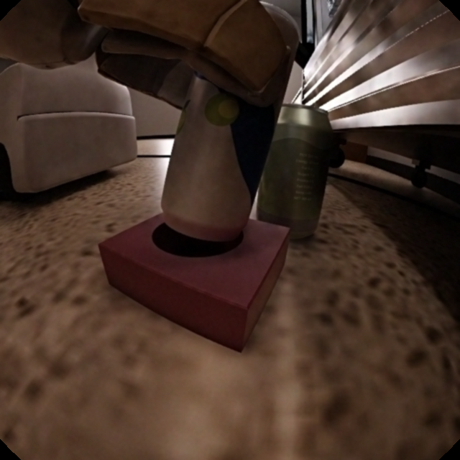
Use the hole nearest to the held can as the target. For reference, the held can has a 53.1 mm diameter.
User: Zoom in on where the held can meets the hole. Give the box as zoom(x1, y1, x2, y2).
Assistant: zoom(90, 30, 370, 310)
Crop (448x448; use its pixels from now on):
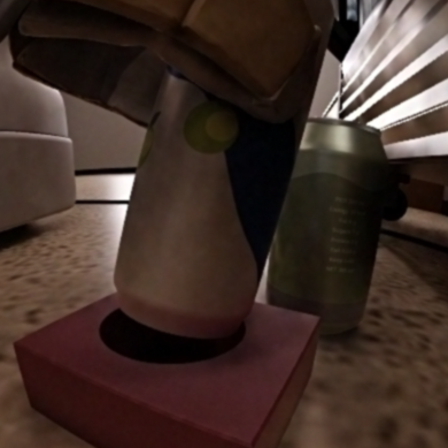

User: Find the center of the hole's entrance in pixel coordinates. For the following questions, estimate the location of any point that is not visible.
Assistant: (172, 324)

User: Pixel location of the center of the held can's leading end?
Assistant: (178, 312)

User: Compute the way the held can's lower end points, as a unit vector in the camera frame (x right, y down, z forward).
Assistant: [-0.26, 0.91, 0.31]

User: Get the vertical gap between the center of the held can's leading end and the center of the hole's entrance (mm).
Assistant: 5.4 mm

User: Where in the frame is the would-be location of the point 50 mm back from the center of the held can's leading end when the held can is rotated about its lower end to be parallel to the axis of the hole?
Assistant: (179, 177)

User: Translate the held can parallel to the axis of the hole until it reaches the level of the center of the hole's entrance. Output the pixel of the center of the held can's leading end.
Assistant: (178, 325)

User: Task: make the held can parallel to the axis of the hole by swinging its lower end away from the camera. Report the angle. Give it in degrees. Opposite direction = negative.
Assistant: 4

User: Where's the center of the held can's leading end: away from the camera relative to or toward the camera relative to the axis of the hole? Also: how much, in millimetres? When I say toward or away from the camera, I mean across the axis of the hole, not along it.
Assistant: toward, 0.9 mm

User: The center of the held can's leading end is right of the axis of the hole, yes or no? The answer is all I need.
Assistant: yes

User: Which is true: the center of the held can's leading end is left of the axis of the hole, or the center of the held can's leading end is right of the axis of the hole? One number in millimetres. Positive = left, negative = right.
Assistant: -2.2

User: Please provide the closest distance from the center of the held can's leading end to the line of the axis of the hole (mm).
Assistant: 2.4 mm
